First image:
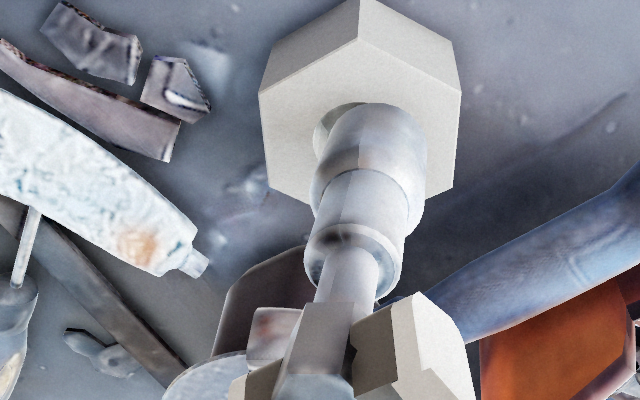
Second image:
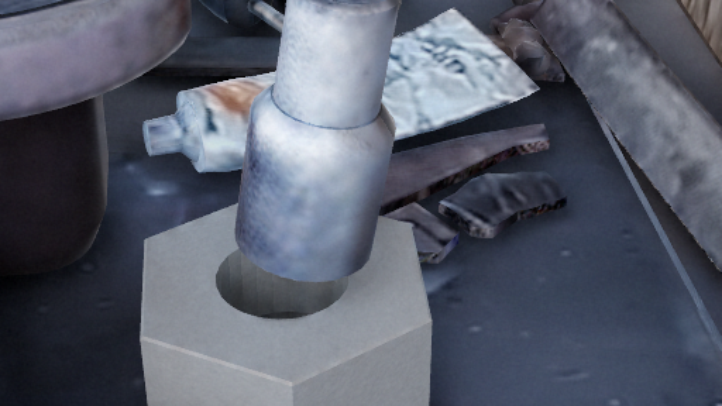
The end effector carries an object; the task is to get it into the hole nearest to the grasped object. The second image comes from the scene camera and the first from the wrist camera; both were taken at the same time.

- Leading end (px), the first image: (377, 148)
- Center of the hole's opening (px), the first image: (358, 143)
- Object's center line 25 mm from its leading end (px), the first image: (369, 185)
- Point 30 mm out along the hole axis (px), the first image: (356, 193)
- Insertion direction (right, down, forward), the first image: [0.08, -0.61, 0.79]
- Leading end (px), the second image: (302, 242)
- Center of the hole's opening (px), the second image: (282, 276)
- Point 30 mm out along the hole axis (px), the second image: (278, 175)
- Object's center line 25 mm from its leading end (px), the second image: (317, 152)
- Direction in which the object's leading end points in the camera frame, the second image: [-0.16, 0.83, 0.54]
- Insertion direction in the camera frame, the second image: [0.00, 0.82, 0.57]
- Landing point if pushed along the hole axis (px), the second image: (304, 301)
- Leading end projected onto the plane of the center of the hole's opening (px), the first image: (377, 120)

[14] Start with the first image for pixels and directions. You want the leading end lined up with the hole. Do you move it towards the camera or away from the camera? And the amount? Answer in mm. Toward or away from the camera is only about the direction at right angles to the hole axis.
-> 9.5 mm away

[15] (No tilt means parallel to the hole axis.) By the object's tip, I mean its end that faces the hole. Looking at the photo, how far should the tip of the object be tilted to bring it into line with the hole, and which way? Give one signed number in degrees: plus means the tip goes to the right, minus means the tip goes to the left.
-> -5°

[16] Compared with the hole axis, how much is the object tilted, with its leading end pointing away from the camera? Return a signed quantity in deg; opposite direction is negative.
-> 7

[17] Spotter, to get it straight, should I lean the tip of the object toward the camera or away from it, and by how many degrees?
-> Toward the camera, 7°

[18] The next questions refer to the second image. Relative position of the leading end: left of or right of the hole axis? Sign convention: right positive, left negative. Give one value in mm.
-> 5.1

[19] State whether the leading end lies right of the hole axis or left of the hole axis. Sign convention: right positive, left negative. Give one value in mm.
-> 5.1
